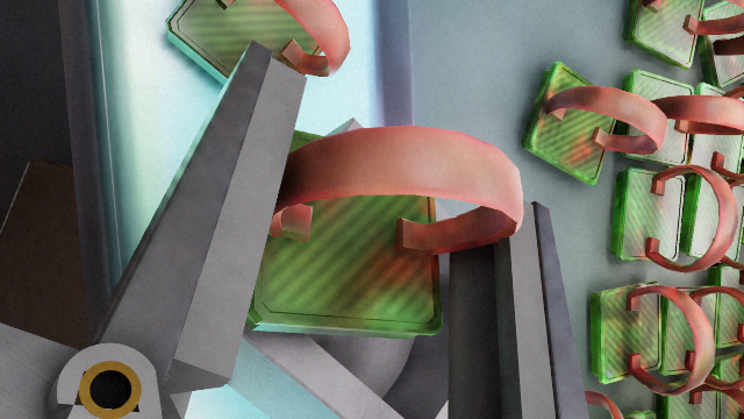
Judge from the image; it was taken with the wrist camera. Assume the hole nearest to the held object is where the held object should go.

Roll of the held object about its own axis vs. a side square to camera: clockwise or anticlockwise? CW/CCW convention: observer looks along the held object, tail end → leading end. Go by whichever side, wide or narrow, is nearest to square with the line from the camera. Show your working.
Across its leading end, its midline runs from [332, 157] to [333, 335]
Square to the camera, that would run from [286, 162] to [379, 322]
So it's rolled about 34° clockwise
=> Clockwise

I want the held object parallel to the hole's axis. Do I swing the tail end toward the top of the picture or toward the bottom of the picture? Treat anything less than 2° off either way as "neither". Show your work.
Leading end at [332, 242]
30 mm back along its center line: [404, 199]
If it were straight, that would be at [412, 211]
The difference has a component of 13.1 px toward the top of the picture
At about 5.35 px/mm, that's 13.1 / 5.35 = 2.4 mm
Its tail end leans asin(2.4 / 30) = 5° that way, so its leading end points toward the bottom of the picture
=> Down

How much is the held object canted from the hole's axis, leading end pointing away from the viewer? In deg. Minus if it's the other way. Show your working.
Leading end at [332, 242]
30 mm back along its center line: [404, 199]
If it were straight, that would be at [412, 211]
The difference has a component of 3.4 px toward the viewer
At about 4.18 px/mm, that's 3.4 / 4.18 = 0.8 mm
Its tail end leans asin(0.8 / 30) = 2° that way, so its leading end points away from the viewer
=> 2

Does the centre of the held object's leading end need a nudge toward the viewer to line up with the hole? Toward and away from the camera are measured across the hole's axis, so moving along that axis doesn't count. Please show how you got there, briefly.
Leading end at [332, 242], hole at [400, 303]
Gap along the axis ≈ 6.1 mm
Pushed straight in, it lands at [319, 247]
Its miss has a component of 62.3 px toward the viewer
Scale that way ≈ 3.52 px/mm
Offset = 62.3 / 3.52 = 17.7 mm
=> No

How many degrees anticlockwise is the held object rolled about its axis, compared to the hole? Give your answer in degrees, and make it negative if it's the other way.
34

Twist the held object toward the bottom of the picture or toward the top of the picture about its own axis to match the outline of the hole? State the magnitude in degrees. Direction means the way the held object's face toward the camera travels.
34° up

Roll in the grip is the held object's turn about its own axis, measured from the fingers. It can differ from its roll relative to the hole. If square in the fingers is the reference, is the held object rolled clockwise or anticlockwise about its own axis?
Anticlockwise

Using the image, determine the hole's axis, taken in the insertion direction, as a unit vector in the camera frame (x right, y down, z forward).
[-0.54, 0.23, 0.81]
